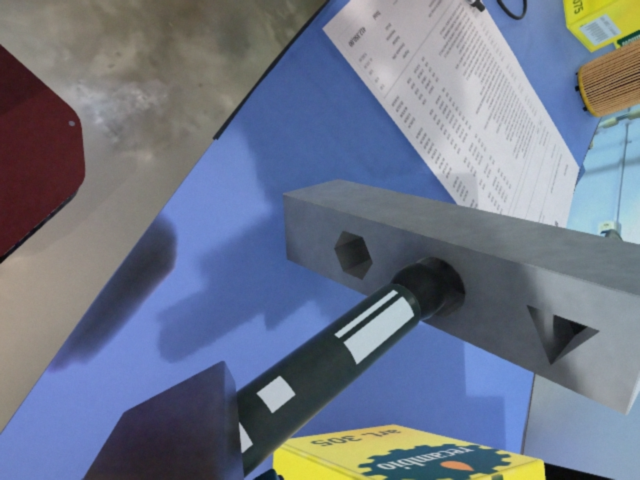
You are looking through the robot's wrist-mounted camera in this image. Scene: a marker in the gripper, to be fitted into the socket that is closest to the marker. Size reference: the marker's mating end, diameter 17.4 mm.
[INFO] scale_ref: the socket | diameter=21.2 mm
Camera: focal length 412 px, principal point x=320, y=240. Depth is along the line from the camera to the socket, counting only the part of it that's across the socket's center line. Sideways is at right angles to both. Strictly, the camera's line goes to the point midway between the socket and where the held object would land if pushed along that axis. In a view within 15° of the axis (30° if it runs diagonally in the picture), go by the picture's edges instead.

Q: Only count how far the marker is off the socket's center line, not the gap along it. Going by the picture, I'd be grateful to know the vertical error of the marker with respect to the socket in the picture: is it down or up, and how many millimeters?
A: Up, 2.4 mm

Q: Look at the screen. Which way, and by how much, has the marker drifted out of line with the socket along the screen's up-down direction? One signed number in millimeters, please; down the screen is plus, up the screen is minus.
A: -2.4 mm

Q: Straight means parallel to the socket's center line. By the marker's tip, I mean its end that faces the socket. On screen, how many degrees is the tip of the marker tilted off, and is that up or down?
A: 6°, up

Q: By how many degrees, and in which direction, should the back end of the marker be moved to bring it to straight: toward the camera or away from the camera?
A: 5°, toward the camera

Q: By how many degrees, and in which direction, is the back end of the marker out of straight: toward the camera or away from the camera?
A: 5°, away from the camera
